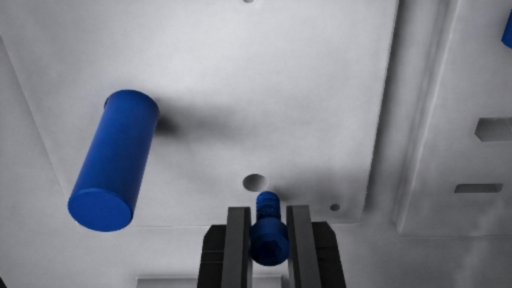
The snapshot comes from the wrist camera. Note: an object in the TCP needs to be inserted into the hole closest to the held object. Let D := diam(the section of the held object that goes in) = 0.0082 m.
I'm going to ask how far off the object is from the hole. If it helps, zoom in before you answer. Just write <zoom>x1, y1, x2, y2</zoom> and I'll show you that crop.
<zoom>180, 138, 330, 288</zoom>
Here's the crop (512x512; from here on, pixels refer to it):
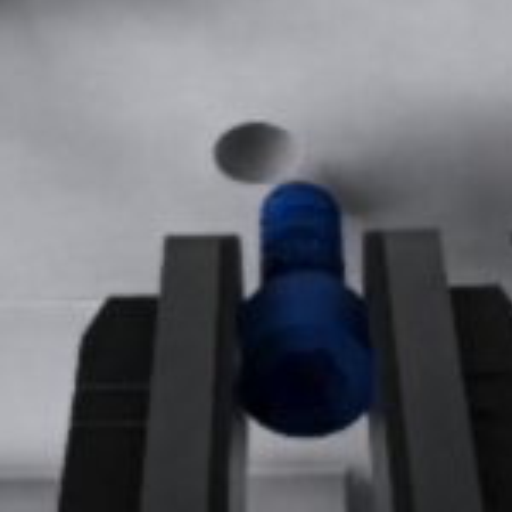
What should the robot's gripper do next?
Swing the object's rear end 15 degrees to the far side, pivoting on its leading end. Move the object 4.3 mm left and 4.2 mm to the near side. Then slide it straight in.
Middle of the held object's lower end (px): (300, 213)
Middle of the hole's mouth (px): (257, 154)
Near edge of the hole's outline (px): (257, 123)
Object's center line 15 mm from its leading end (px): (303, 296)
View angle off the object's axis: 32 degrees
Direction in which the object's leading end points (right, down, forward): [0.00, -0.43, 0.90]
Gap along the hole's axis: 4.4 mm
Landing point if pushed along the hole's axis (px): (299, 182)
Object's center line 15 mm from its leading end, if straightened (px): (302, 327)
